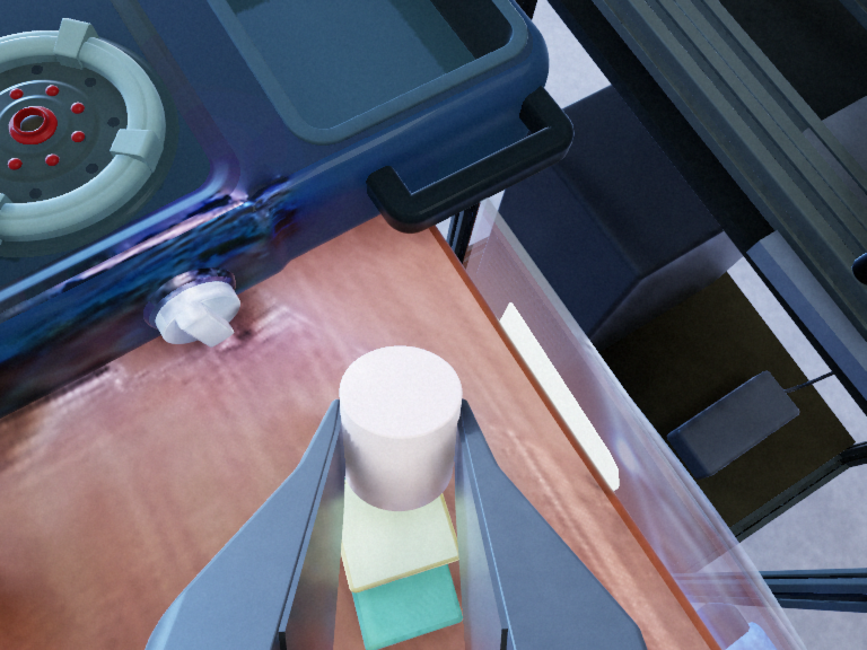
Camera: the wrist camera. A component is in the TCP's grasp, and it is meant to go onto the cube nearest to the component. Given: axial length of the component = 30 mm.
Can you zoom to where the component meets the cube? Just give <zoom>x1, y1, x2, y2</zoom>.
<zoom>240, 260, 590, 610</zoom>
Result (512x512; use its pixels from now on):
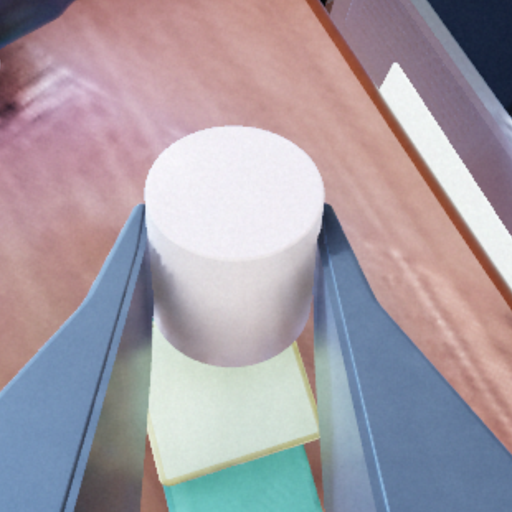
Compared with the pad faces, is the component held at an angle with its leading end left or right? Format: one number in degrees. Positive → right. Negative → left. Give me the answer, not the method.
-2
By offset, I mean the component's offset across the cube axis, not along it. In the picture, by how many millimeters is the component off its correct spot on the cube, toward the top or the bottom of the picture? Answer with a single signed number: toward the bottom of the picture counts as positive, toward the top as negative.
-13.7 mm
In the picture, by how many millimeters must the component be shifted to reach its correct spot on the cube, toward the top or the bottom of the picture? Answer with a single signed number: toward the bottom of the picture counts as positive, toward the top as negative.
+13.7 mm
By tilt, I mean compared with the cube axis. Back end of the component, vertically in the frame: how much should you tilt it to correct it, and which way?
27°, down
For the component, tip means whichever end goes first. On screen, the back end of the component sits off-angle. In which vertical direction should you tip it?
Down
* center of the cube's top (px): (222, 383)
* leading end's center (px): (231, 298)
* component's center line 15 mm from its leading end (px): (233, 246)
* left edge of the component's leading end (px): (151, 298)
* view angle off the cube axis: 5°
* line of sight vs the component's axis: 36°
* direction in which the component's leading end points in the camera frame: [-0.06, 0.73, 0.68]
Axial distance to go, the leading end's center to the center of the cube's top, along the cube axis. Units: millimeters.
Hard to tell from nearly end-on: probably 5 to 26 mm. A side view would settle it.
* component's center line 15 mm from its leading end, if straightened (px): (234, 284)
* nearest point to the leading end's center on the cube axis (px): (224, 378)
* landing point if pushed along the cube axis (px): (229, 307)
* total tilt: 27°
